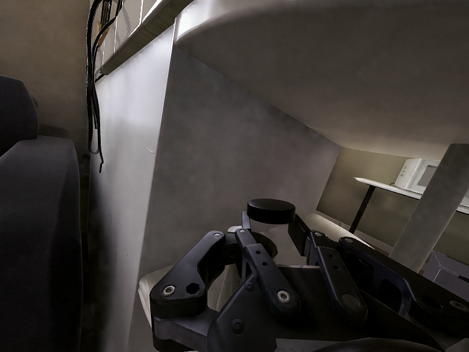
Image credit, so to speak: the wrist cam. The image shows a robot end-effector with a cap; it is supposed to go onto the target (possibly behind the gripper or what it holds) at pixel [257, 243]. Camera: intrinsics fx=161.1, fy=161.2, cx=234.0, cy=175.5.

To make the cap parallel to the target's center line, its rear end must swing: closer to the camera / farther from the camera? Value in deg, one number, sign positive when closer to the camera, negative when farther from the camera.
+4

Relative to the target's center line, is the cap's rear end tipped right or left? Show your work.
Leading end at (270, 215)
10 mm back along its center line: (270, 205)
If it were straight, that would be at (273, 206)
The difference has a component of 2.7 px left
At about 1.08 px/mm, that's 2.7 / 1.08 = 2.5 mm
Its rear end leans asin(2.5 / 10) = 14° that way, so its leading end points right
Answer: left

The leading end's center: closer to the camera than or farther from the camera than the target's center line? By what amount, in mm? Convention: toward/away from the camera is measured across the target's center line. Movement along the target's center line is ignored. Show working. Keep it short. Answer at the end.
Leading end at (270, 215), target at (257, 243)
Gap along the axis ≈ 27.1 mm
Pushed straight on, it lands at (262, 239)
Its miss has a component of 5.3 px farther from the camera
Scale that way ≈ 0.55 px/mm
Offset = 5.3 / 0.55 = 9.6 mm
Answer: farther, 9.6 mm

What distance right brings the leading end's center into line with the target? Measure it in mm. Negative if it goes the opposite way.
-2.7

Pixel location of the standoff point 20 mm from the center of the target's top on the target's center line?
(263, 225)

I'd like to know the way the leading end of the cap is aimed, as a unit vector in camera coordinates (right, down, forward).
[-0.04, 1.00, 0.09]

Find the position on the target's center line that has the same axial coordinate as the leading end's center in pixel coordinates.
(266, 218)
